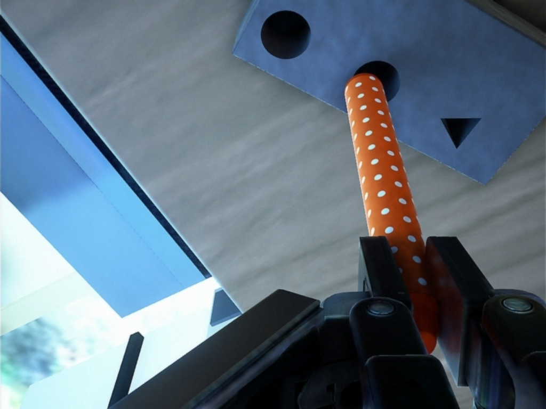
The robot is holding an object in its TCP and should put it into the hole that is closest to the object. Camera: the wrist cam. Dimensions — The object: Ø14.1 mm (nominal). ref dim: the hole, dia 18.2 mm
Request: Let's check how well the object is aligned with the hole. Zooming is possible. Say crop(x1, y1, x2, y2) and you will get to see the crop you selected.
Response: crop(290, 20, 430, 160)
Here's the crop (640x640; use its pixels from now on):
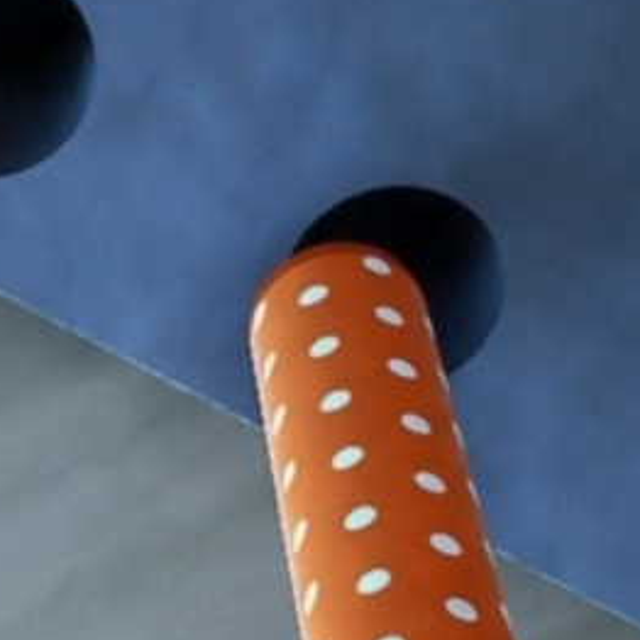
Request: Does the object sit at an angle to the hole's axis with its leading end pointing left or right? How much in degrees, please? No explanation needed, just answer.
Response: left, 1.2°
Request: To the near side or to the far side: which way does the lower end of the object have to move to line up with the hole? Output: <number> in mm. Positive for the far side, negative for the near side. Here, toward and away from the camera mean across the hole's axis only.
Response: 2
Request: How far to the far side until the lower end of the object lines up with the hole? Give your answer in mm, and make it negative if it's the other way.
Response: 2
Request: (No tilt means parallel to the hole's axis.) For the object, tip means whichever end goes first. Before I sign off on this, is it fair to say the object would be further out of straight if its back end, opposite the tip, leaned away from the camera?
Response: Yes
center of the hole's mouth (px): [392, 291]
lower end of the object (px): [335, 315]
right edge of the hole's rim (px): [503, 266]
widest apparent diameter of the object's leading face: 175 px
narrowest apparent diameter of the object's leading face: 147 px
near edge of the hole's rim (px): [373, 188]
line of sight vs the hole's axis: 24.3°
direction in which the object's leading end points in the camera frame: [-0.01, -0.65, 0.76]
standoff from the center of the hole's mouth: 6 mm
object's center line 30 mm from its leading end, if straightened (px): [364, 487]
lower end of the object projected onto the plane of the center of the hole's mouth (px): [329, 283]
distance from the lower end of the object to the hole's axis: 5 mm
